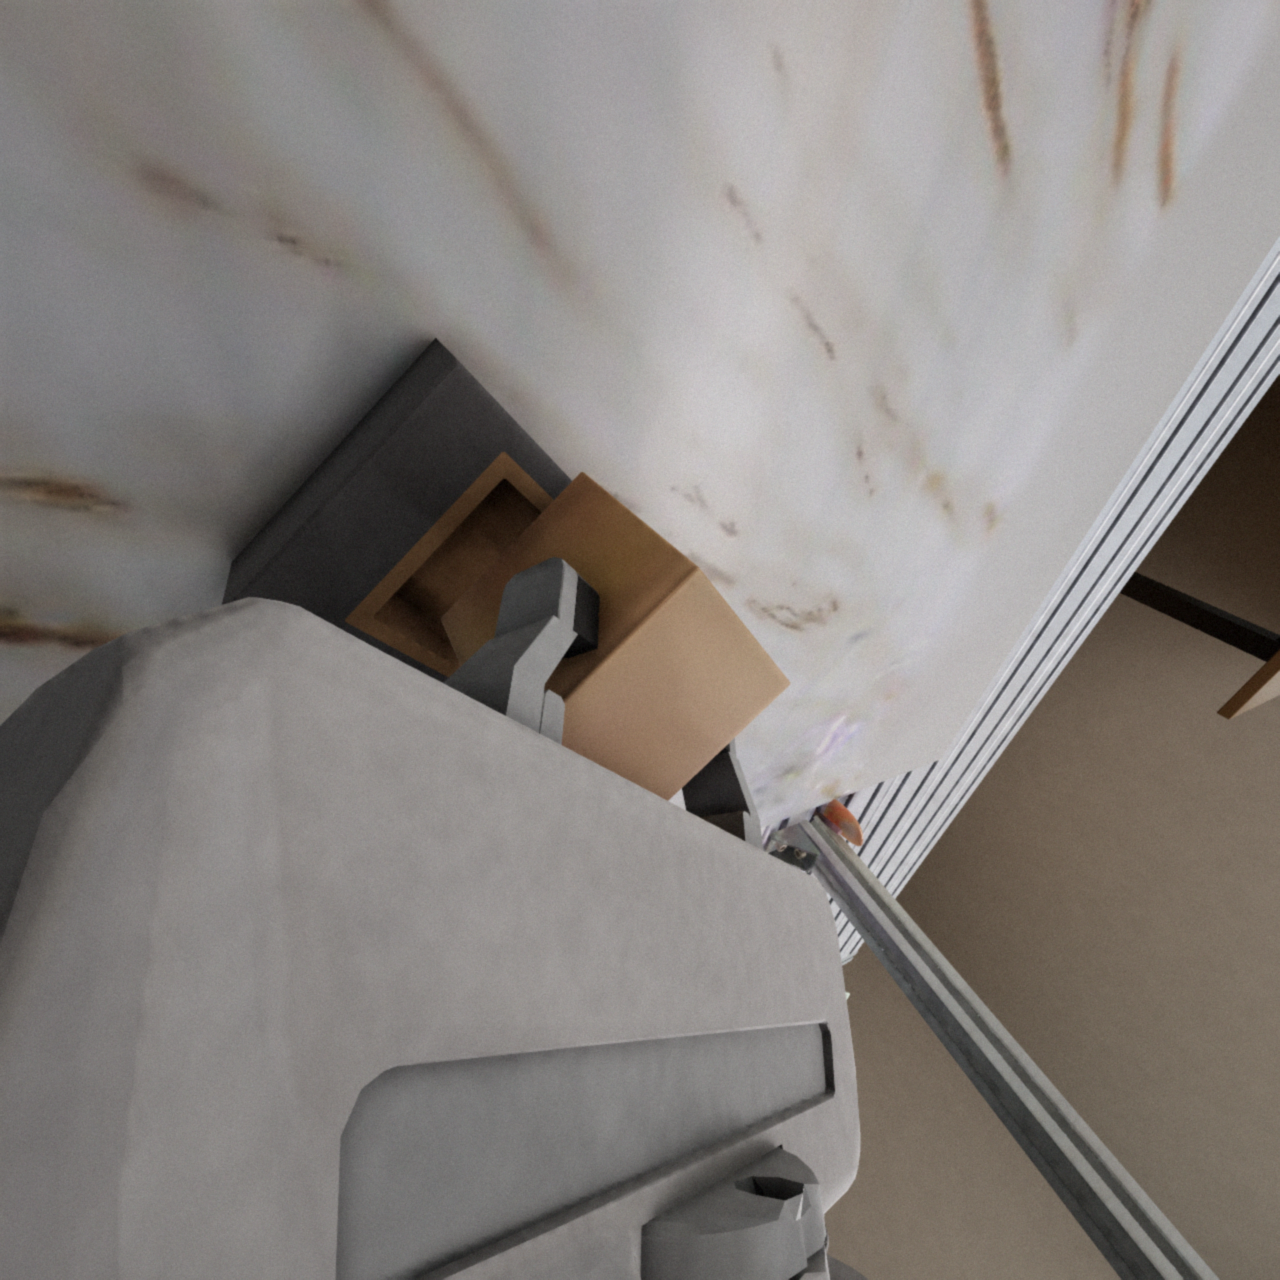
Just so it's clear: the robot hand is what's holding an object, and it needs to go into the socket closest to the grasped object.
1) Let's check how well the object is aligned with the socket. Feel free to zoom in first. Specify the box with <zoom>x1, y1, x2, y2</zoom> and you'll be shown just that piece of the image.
<zoom>270, 240, 800, 770</zoom>
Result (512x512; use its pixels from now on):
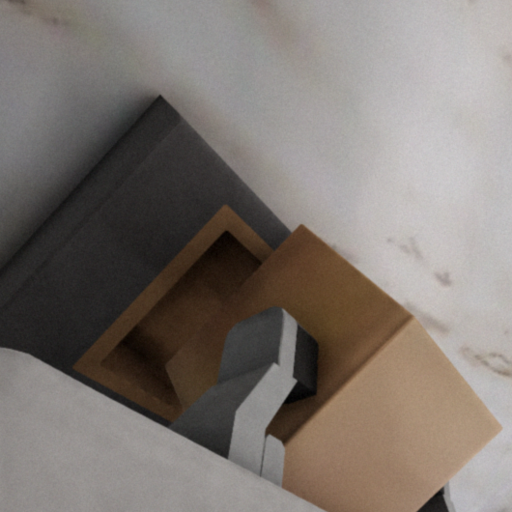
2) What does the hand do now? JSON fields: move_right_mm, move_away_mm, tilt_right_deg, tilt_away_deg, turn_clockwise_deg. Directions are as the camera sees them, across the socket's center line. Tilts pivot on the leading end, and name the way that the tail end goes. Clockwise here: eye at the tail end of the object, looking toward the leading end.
{"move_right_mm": -19.1, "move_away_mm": 2.0, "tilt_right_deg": -2, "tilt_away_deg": 0, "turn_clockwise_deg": -1}
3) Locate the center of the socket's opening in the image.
x=229, y=348
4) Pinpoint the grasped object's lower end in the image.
x=292, y=348
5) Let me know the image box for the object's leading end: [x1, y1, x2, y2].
[160, 222, 398, 444]
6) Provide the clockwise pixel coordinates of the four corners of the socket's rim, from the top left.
x=226, y=229, x=339, y=335, x=231, y=439, x=95, y=365
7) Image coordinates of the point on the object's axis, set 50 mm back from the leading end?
x=362, y=437
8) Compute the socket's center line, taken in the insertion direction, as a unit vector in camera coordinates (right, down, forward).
[-0.43, -0.56, 0.71]
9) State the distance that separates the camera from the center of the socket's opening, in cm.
19.6 cm
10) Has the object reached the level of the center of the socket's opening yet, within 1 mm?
no
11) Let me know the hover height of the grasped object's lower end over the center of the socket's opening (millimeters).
21 mm
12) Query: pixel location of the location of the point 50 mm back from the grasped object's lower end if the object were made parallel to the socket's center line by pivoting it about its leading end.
x=355, y=442
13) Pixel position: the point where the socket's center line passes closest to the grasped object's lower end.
x=245, y=380
